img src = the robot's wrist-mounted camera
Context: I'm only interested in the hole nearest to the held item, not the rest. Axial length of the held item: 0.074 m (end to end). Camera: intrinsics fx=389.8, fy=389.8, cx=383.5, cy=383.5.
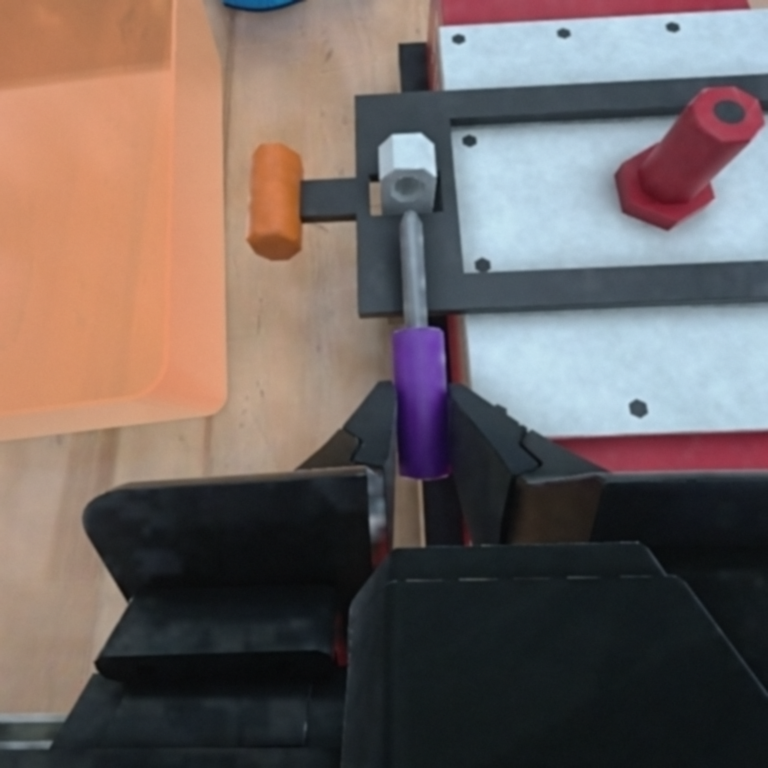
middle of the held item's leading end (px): (410, 212)
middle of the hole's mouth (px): (407, 189)
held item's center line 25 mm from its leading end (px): (414, 299)
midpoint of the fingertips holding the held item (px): (418, 399)
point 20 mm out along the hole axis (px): (411, 250)
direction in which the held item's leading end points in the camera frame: [-0.05, -1.00, 0.05]
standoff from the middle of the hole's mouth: 8.9 mm
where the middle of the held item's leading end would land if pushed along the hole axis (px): (408, 185)
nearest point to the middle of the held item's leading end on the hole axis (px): (409, 215)
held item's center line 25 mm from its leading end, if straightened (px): (414, 292)

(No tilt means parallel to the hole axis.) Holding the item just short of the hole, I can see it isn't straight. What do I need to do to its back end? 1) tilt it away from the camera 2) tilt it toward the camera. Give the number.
2

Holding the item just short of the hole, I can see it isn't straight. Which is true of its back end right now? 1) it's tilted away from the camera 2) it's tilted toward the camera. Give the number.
1

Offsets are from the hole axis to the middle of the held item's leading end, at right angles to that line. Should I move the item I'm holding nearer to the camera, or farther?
I should move it farther.

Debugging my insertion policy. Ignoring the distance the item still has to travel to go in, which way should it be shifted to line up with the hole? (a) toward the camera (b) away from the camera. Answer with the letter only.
b

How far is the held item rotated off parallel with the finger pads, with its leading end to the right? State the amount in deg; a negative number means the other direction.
-1
